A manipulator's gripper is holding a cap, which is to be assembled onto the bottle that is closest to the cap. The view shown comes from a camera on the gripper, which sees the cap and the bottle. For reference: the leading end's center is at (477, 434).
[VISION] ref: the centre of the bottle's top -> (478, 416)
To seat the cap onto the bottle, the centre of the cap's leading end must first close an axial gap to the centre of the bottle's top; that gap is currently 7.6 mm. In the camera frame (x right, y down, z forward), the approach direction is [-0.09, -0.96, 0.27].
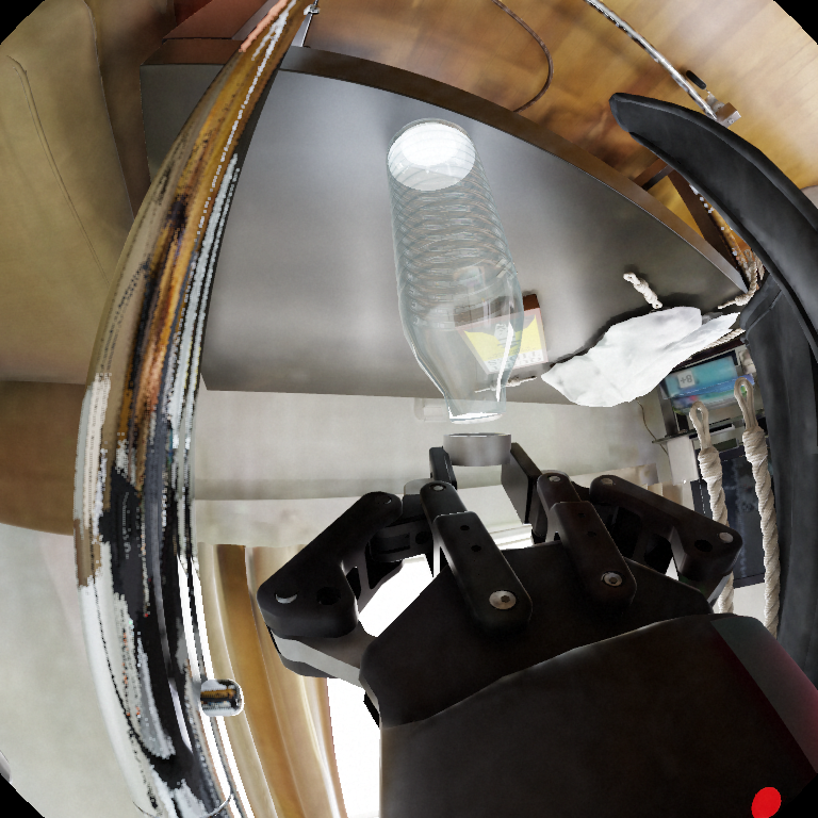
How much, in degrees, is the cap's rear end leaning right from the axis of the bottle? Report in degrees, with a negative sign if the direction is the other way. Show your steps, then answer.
Leading end at (477, 434)
10 mm back along its center line: (477, 457)
If it were straight, that would be at (480, 457)
The difference has a component of 2.8 px left
At about 2.31 px/mm, that's 2.8 / 2.31 = 1.2 mm
Its rear end leans asin(1.2 / 10) = 7° that way, so its leading end points right
So: -7
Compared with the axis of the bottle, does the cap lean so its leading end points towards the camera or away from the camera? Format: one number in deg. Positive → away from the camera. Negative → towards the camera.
-14
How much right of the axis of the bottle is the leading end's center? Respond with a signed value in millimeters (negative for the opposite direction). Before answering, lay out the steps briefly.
Leading end at (477, 434), bottle at (478, 416)
Gap along the axis ≈ 7.6 mm
Pushed straight on, it lands at (474, 417)
Its miss has a component of 3.7 px left
Scale that way ≈ 2.28 px/mm
Offset = 3.7 / 2.28 = 1.6 mm
So: -1.6
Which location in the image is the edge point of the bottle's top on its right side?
(507, 412)
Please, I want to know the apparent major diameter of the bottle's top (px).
57
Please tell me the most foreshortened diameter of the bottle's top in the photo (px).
14
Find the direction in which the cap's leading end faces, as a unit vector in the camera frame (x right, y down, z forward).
[-0.02, -1.00, 0.02]
